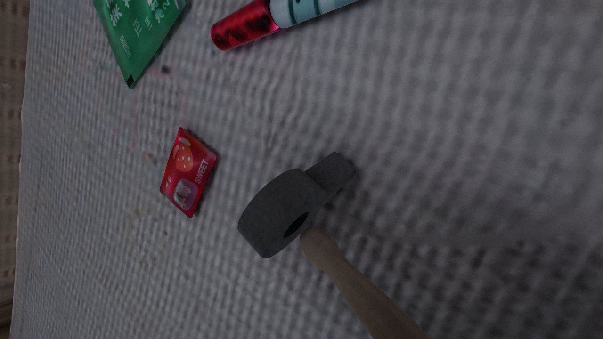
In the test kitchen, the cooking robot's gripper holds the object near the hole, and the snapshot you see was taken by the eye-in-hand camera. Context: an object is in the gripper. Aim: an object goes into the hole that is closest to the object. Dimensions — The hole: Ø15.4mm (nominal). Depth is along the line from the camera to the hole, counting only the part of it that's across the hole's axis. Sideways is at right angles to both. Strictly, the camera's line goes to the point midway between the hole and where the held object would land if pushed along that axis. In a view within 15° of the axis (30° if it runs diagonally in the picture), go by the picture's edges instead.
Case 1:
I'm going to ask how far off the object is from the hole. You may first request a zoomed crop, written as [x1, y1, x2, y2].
[250, 179, 410, 339]
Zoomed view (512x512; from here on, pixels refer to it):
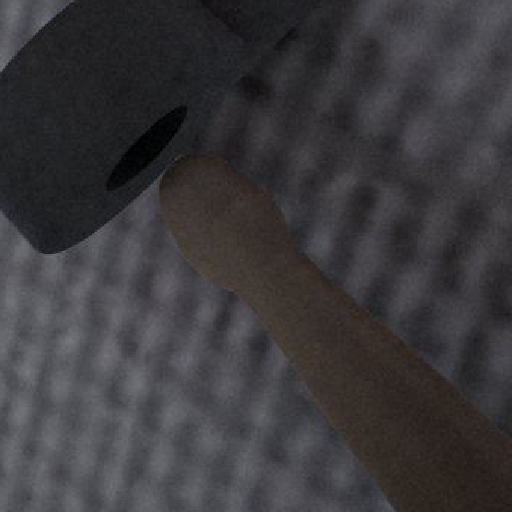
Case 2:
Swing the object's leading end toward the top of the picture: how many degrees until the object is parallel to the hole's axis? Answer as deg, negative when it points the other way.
-3.3
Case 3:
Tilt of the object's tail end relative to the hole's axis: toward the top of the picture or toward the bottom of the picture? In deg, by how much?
Down, 3.3 degrees
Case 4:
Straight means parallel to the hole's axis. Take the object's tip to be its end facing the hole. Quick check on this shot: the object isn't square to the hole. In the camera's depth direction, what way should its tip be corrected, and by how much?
Toward the camera, 2.8°
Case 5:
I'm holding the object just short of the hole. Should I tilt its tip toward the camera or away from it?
Toward the camera.
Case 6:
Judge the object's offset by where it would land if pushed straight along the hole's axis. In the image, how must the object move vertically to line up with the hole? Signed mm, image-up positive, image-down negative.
-0.8 mm
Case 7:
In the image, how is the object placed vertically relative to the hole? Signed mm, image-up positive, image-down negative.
+0.8 mm
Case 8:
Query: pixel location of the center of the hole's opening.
(147, 148)
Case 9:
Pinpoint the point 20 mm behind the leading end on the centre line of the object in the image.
(278, 282)
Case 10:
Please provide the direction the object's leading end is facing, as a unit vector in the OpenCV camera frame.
[-0.65, -0.64, 0.40]
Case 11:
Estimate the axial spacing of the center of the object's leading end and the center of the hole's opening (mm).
4.1 mm
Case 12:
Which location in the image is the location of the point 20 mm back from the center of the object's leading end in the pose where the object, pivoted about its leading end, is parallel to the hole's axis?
(285, 276)
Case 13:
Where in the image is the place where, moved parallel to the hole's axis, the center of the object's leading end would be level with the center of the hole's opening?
(151, 143)
